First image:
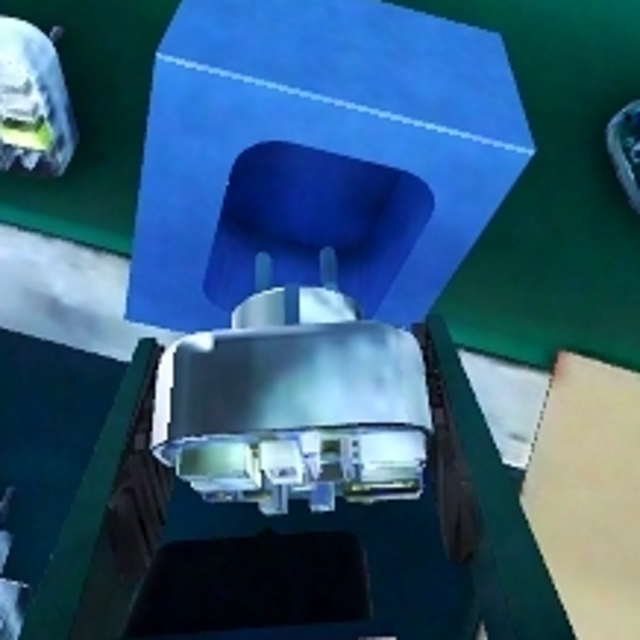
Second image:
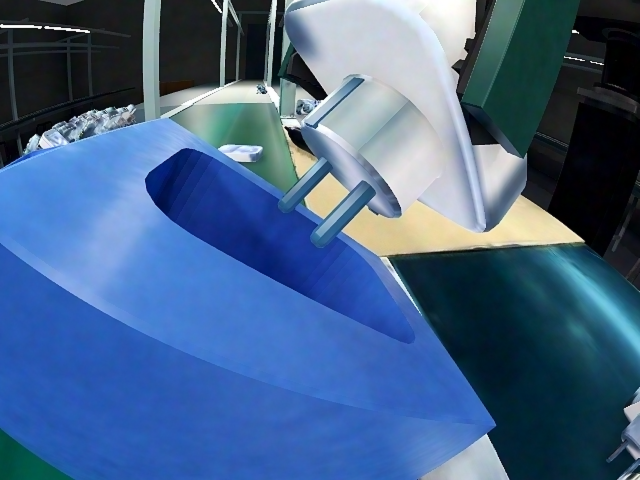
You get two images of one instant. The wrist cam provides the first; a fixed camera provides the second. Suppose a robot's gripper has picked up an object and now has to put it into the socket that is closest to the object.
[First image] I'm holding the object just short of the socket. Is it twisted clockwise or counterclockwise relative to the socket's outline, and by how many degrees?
Counterclockwise, 18.9 degrees.
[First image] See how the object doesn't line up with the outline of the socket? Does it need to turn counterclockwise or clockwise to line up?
clockwise
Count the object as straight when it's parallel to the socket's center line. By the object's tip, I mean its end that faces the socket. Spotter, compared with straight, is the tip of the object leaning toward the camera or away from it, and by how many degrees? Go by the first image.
Toward the camera, 12.1°
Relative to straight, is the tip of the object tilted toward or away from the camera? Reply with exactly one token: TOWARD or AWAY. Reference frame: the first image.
TOWARD
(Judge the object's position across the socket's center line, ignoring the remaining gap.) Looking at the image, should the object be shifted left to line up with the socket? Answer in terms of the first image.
No
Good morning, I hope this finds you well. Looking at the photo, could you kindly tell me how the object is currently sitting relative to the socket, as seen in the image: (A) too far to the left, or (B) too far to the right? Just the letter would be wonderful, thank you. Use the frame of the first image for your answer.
A
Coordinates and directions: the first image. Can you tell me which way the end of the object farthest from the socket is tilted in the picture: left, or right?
Right
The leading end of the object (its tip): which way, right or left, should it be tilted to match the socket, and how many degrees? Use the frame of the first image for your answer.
Right, 7.9°
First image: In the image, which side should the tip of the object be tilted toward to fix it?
Right
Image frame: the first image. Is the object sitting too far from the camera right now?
No
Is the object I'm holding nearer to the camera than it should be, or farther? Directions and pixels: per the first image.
It's nearer than it should be.
